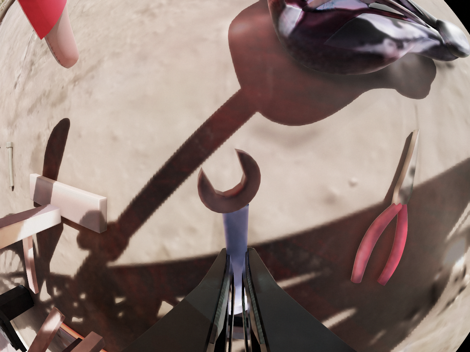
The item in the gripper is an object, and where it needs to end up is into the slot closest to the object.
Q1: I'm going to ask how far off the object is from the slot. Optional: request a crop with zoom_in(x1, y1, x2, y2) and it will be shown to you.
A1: zoom_in(190, 252, 290, 352)
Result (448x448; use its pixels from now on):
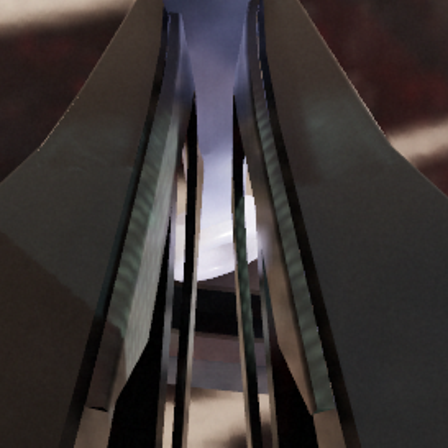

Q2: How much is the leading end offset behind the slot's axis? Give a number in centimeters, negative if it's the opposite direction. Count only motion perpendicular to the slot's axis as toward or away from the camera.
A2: 0.45

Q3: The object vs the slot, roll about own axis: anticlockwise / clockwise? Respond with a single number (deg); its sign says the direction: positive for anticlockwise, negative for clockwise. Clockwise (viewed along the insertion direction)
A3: 29

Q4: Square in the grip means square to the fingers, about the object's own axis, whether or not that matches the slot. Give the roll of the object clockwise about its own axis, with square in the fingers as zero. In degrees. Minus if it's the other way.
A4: -21

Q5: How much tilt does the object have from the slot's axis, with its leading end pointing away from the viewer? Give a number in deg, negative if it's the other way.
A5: 1
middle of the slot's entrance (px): (217, 312)
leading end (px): (217, 257)
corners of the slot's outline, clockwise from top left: (167, 284), (275, 296), (270, 339), (159, 326)
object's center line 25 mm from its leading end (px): (214, 200)
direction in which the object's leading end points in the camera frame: [0.03, 0.83, 0.55]
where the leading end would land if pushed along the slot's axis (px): (218, 289)
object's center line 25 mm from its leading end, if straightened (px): (216, 198)
